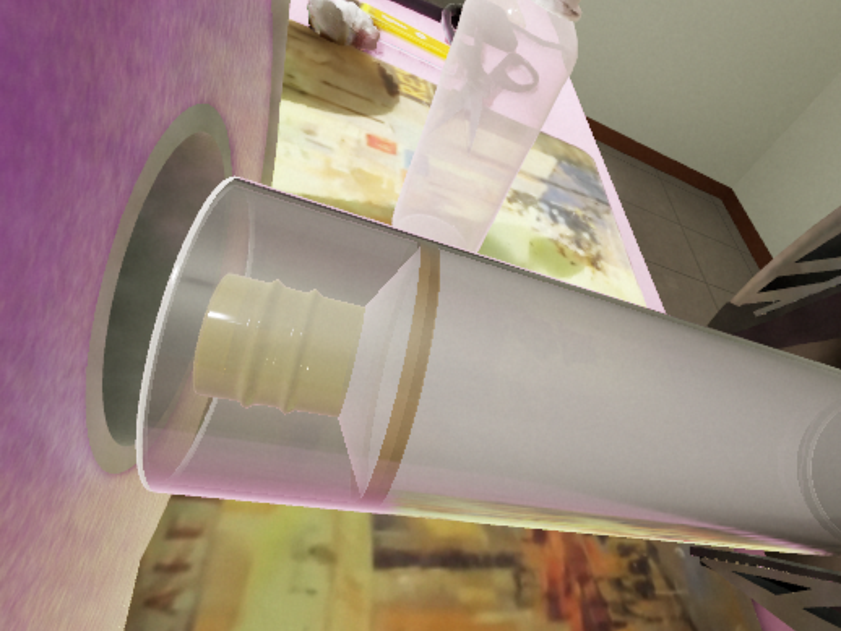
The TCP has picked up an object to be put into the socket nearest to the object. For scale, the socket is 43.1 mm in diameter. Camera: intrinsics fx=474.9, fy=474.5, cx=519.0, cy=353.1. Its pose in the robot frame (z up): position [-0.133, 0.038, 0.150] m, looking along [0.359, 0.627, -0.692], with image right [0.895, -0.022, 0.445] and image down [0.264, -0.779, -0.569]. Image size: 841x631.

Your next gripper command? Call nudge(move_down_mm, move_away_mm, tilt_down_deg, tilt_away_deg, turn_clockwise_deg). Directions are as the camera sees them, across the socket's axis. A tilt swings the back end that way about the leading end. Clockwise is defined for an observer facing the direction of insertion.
nudge(-4.6, 3.9, 0, 1, 0)
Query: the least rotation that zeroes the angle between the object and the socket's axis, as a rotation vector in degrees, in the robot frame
[0, 1, 1]
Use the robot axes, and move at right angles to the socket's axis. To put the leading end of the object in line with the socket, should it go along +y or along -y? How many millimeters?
+y, 6.1 mm
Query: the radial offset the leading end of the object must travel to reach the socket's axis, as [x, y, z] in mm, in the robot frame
[-0.3, 6.1, -0.3]
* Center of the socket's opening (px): (178, 290)
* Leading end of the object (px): (206, 331)
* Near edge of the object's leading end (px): (153, 327)
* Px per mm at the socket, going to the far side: 2.0
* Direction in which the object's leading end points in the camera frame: [-0.90, -0.22, -0.37]
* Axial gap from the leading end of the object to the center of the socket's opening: 5.1 mm
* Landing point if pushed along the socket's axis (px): (161, 322)
